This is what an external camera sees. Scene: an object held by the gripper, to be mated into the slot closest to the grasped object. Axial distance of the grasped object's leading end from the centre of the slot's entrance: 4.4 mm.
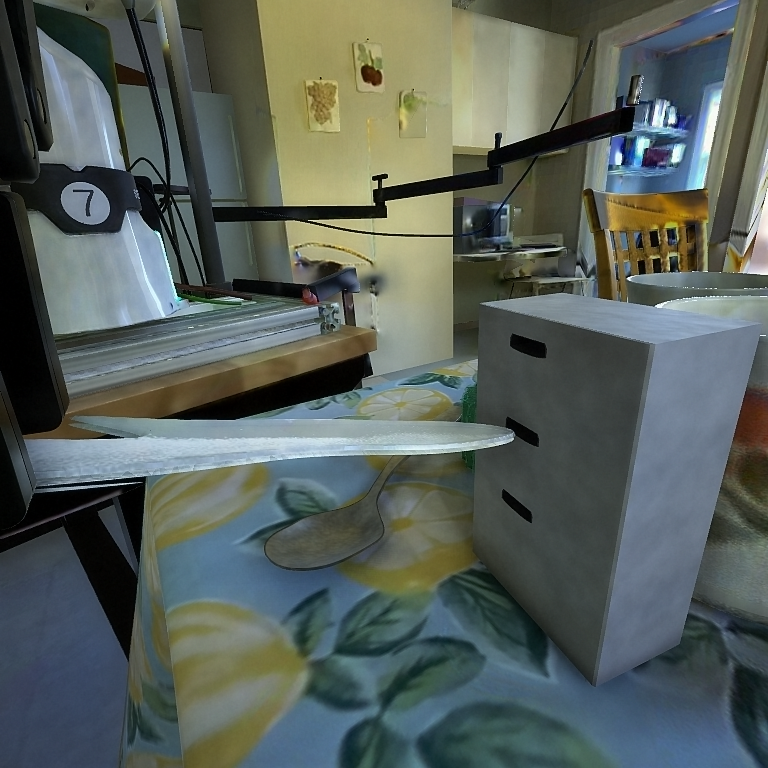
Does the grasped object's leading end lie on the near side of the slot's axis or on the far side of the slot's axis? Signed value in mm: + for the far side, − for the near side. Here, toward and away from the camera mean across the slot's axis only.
-2

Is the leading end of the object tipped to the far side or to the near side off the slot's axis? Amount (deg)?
far side, 18°

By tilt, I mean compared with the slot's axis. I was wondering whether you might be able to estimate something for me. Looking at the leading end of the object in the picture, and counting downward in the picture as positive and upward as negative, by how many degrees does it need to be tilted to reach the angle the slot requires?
-7°

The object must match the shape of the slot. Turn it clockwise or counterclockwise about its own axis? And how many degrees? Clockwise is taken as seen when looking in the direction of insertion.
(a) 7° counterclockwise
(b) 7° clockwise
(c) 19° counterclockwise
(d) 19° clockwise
a
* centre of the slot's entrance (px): [521, 431]
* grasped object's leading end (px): [512, 433]
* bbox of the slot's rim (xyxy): [506, 418, 537, 445]
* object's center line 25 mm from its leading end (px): [456, 435]
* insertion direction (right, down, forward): [0.93, -0.17, 0.33]
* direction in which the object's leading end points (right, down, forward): [0.81, 0.03, 0.58]
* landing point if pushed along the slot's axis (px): [523, 430]
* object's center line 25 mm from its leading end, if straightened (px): [442, 450]
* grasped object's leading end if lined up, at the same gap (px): [510, 434]
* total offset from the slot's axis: 2 mm
